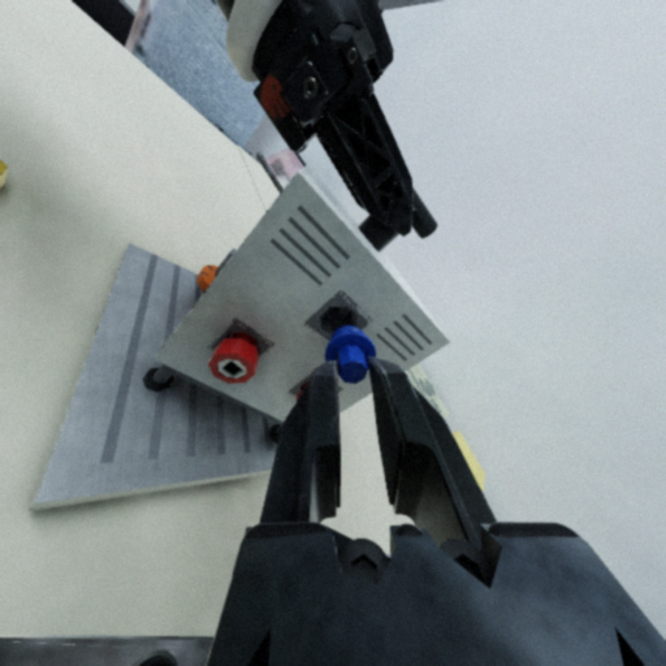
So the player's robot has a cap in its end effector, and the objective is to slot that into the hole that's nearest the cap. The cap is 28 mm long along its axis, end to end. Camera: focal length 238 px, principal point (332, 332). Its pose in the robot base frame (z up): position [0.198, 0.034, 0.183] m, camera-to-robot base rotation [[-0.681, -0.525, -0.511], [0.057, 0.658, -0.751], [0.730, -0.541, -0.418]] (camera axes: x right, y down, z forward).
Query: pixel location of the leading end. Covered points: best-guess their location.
(347, 339)

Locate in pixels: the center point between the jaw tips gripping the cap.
(350, 364)

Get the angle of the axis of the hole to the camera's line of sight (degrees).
33.8

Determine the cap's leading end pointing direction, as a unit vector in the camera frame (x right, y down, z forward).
[-0.02, -0.45, 0.89]

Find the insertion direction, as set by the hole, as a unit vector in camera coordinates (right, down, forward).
[-0.06, -0.59, 0.81]

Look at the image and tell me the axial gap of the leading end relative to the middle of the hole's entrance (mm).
13.4

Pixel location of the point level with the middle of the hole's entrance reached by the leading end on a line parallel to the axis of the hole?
(345, 325)

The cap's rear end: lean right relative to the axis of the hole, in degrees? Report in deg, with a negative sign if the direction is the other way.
-0.8

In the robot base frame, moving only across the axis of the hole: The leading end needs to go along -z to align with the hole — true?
Yes

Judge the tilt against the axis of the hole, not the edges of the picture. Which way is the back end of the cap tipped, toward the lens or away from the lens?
Toward the lens

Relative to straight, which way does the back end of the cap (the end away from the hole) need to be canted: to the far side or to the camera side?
Far side

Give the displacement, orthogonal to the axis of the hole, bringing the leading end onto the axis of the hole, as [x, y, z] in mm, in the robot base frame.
[4.3, -0.2, -1.7]

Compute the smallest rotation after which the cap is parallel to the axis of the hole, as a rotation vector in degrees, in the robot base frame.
[-5, 0, 8]

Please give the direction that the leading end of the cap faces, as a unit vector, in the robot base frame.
[-0.21, -0.97, -0.15]

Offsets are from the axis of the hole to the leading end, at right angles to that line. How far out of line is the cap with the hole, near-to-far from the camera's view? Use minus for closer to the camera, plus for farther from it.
+2.6 mm

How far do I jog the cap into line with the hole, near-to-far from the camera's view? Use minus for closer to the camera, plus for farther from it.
-2.6 mm
